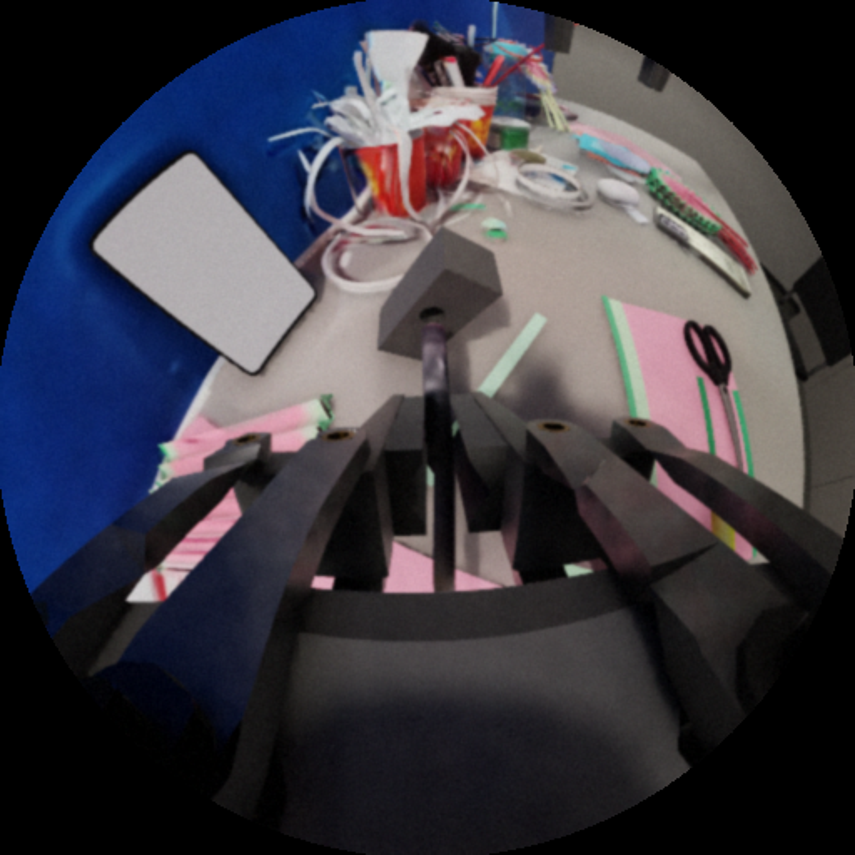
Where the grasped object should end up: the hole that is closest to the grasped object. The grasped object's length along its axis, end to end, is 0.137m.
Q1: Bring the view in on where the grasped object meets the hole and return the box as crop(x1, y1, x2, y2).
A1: crop(330, 240, 500, 410)
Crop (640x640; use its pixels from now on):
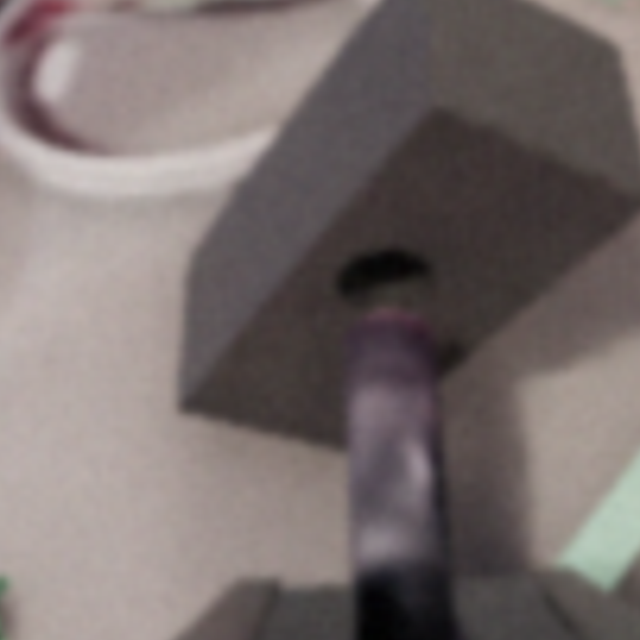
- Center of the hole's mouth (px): [387, 283]
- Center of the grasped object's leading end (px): [389, 328]
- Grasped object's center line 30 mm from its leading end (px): [399, 546]
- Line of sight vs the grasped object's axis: 53°
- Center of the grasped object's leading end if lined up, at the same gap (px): [389, 327]
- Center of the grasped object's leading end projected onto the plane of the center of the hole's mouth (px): [387, 284]
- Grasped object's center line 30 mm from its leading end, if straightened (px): [396, 548]
